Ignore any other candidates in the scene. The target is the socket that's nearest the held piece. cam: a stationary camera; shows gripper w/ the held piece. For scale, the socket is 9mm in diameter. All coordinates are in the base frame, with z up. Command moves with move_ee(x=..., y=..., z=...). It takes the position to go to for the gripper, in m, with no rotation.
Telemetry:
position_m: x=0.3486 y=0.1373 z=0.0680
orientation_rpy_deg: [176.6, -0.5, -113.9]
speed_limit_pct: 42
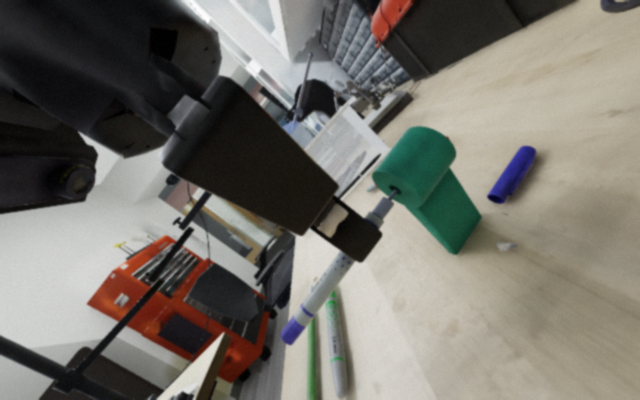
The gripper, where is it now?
x=0.3486 y=0.1373 z=0.0680

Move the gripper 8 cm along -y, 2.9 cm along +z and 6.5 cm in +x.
move_ee(x=0.4136, y=0.0573, z=0.0970)
